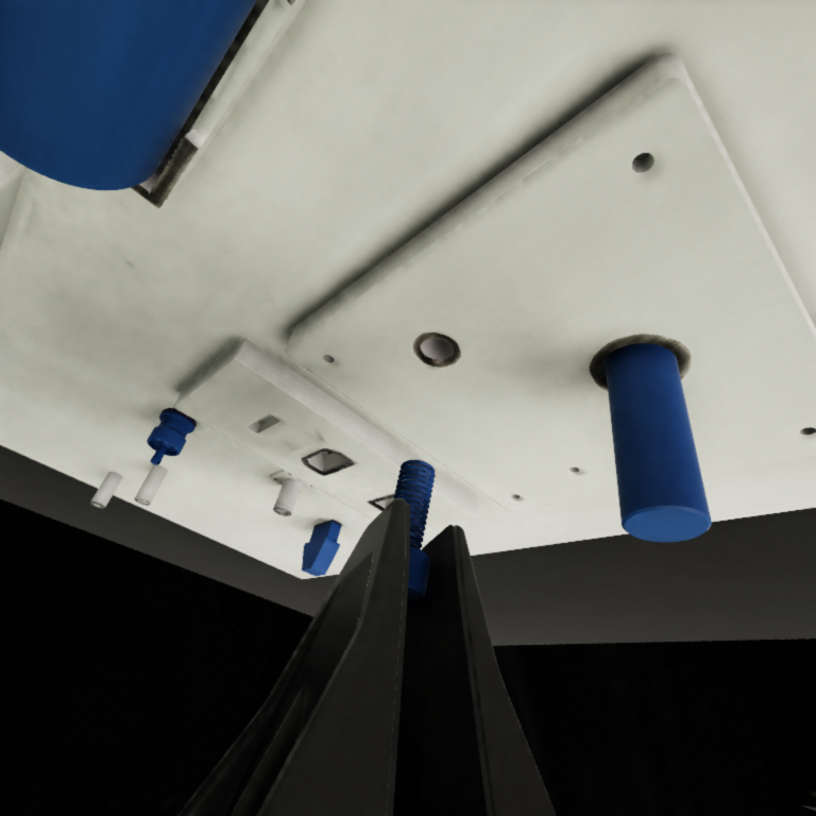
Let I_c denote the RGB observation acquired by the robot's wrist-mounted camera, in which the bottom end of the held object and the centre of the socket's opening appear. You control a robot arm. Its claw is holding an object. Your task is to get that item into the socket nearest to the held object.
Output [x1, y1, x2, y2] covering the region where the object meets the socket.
[280, 310, 550, 580]
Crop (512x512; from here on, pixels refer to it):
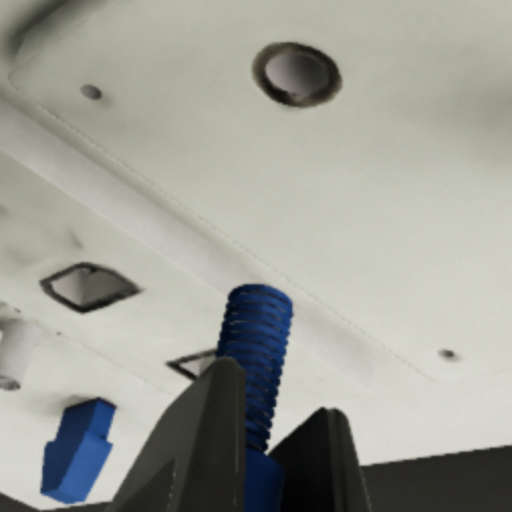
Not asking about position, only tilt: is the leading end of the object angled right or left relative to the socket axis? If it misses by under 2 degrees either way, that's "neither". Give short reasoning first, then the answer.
Leading end at (261, 301)
10 mm back along its center line: (245, 377)
If it were straight, that would be at (245, 377)
The difference has a component of 0.4 px right
At about 8.81 px/mm, that's 0.4 / 8.81 = 0.0 mm
Its tail end leans asin(0.0 / 10) = 0° that way
Answer: neither
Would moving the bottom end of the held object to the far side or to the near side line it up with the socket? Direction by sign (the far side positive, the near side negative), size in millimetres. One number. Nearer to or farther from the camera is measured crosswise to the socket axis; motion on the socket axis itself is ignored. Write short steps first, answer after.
Leading end at (261, 301), socket at (296, 76)
Gap along the axis ≈ 33.9 mm
Pushed straight in, it lands at (306, 91)
Its miss has a component of 12.7 px to the far side
Scale that way ≈ 4.8 px/mm
Offset = 12.7 / 4.8 = 2.6 mm
Answer: -2.6
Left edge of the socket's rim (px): (264, 69)
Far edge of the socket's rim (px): (292, 97)
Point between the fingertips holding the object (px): (258, 414)
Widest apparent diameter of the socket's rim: 65 px
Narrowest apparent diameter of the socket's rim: 43 px
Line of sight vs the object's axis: 61 degrees
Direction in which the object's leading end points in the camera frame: [0.19, -0.79, 0.58]
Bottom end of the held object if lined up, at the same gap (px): (249, 287)
